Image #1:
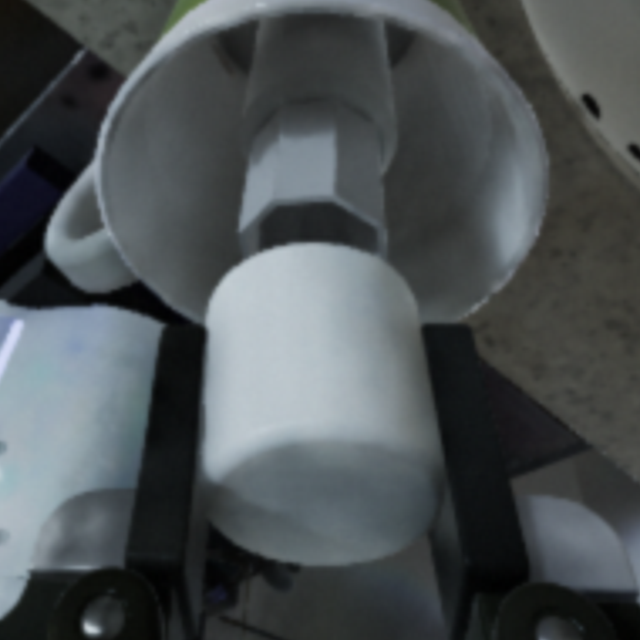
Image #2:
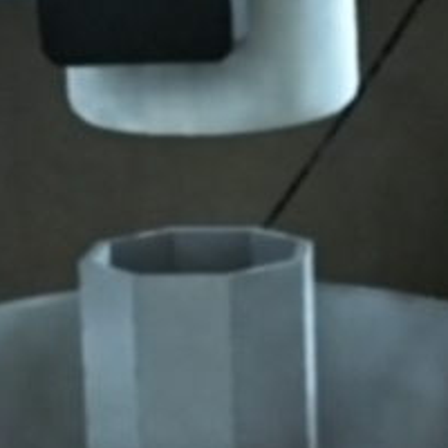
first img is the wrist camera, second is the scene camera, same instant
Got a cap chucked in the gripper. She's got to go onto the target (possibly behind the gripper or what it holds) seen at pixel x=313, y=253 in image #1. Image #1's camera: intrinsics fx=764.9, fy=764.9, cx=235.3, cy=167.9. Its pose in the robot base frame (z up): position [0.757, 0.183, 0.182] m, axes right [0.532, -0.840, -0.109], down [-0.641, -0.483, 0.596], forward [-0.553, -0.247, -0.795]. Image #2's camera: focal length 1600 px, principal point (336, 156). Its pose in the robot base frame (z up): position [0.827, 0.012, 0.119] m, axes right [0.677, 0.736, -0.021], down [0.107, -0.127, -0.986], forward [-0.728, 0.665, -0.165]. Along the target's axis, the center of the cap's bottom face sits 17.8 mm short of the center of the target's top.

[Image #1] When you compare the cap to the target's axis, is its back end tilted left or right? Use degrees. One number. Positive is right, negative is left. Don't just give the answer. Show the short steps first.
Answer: Leading end at (310, 313)
30 mm back along its center line: (320, 479)
If it were straight, that would be at (303, 478)
The difference has a component of 16.2 px right
At about 7.45 px/mm, that's 16.2 / 7.45 = 2.2 mm
Its back end leans asin(2.2 / 30) = 4° that way, so its leading end points left
So: +4

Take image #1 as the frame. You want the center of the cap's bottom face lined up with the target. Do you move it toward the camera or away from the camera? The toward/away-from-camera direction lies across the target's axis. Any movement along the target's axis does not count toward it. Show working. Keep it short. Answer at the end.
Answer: Image #1: leading end at (310, 313), target at (313, 253)
Image #2: leading end at (214, 106), target at (197, 251)
Let g be the gap along the axis, d the offset away from image #1's camera, and s the offset to the right in image #1
s ≈ 0.0 mm
In image #1 it looks 10.0 mm out along the axis: 0.68 g + 0.73 d = 10.0
In image #2 it looks 17.1 mm out along the axis: 0.98 g + 0.07 d - 0.21 s = 17.1
Solving: g = 17.6 mm, d = -2.7 mm
So: away
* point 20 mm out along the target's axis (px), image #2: (191, 87)
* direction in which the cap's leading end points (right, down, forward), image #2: [0.03, 0.97, 0.24]
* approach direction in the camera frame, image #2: [0.02, 0.99, 0.17]
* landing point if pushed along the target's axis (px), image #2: (219, 251)
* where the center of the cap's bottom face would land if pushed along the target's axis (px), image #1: (313, 241)

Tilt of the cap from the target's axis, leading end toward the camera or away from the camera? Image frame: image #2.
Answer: away

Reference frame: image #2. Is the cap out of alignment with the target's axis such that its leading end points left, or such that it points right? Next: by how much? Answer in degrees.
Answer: 1° right
